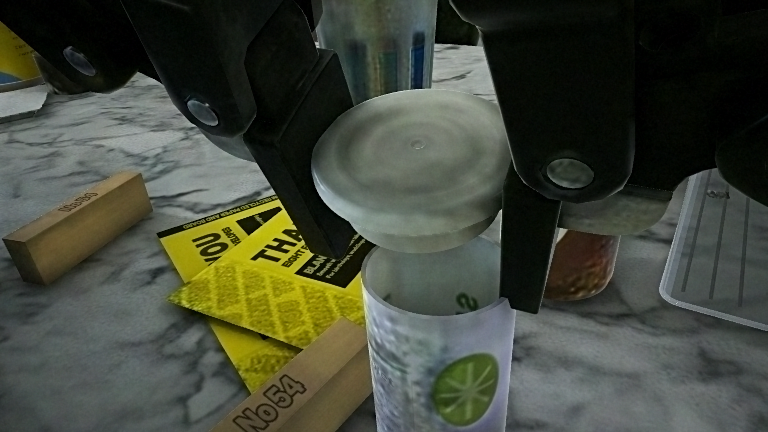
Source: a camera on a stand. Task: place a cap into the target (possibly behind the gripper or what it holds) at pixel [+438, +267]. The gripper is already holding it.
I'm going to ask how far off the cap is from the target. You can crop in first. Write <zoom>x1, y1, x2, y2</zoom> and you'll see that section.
<zoom>260, 80, 600, 420</zoom>
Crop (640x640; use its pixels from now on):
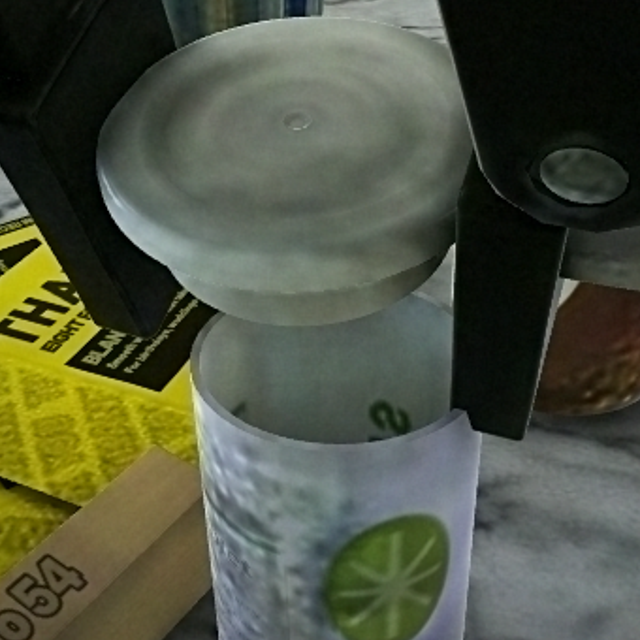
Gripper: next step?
Swing the cap's back end 15 degrees away from the camera, pivoting on its bottom. Move the cap 3 mm right. Then push it straight in.
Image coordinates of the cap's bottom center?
(304, 215)
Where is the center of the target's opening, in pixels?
(336, 353)
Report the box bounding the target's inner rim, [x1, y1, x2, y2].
[198, 281, 476, 444]
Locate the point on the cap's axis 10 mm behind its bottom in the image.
(298, 128)
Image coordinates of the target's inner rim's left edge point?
(198, 353)
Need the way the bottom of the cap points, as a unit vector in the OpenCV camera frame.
[0.10, 0.71, 0.69]
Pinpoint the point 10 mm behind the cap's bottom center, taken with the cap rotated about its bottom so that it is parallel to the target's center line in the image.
(301, 114)
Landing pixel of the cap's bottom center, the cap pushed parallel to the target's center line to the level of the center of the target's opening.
(307, 355)
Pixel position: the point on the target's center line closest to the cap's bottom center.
(335, 213)
